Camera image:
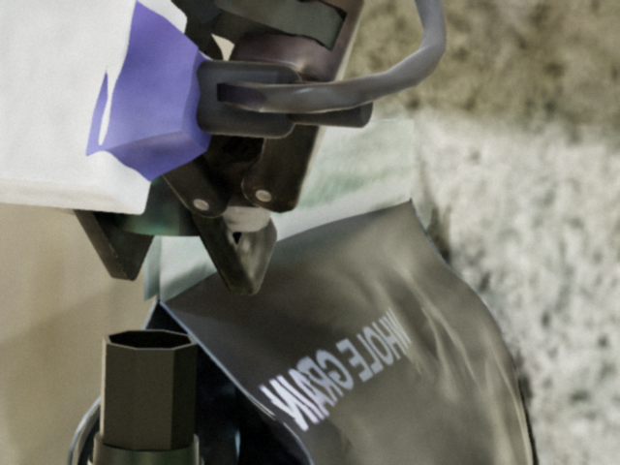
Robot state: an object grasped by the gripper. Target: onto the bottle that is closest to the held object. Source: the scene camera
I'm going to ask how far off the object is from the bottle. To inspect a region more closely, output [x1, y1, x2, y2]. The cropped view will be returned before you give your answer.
[0, 100, 280, 380]
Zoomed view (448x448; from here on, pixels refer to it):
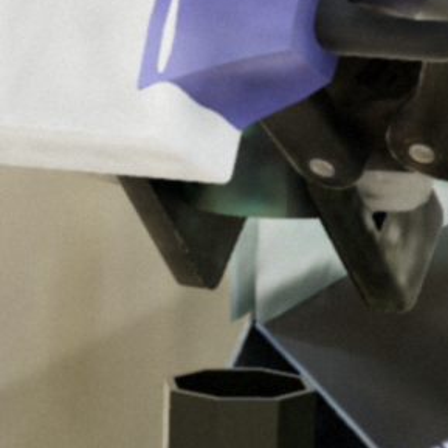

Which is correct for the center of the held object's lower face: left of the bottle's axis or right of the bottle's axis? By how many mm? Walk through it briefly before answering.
Bottom at (277, 203), bottle at (240, 383)
Gap along the axis ≈ 29.2 mm
Pushed straight on, it lands at (271, 378)
Its miss has a component of 31.4 px right
Scale that way ≈ 6.13 px/mm
Offset = 31.4 / 6.13 = 5.1 mm
So: right, 5.1 mm

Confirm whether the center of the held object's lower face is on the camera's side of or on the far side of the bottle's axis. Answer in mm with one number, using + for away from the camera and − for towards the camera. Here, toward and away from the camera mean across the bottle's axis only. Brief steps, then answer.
Bottom at (277, 203), bottle at (240, 383)
Gap along the axis ≈ 29.2 mm
Pushed straight on, it lands at (271, 378)
Its miss has a component of 5.5 px away from the camera
Scale that way ≈ 1.32 px/mm
Offset = 5.5 / 1.32 = 4.2 mm
So: 4.2

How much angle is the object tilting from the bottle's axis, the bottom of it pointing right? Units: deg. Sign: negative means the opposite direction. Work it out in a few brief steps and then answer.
Bottom at (277, 203)
10 mm back along its center line: (279, 142)
If it were straight, that would be at (280, 142)
The difference has a component of 0.6 px left
At about 6.18 px/mm, that's 0.6 / 6.18 = 0.1 mm
Its back end leans asin(0.1 / 10) = 1° that way, so its bottom points right
So: 1
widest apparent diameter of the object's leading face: 188 px
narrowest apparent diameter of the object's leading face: 31 px
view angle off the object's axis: 81°
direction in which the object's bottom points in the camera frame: [-0.04, 0.99, 0.16]
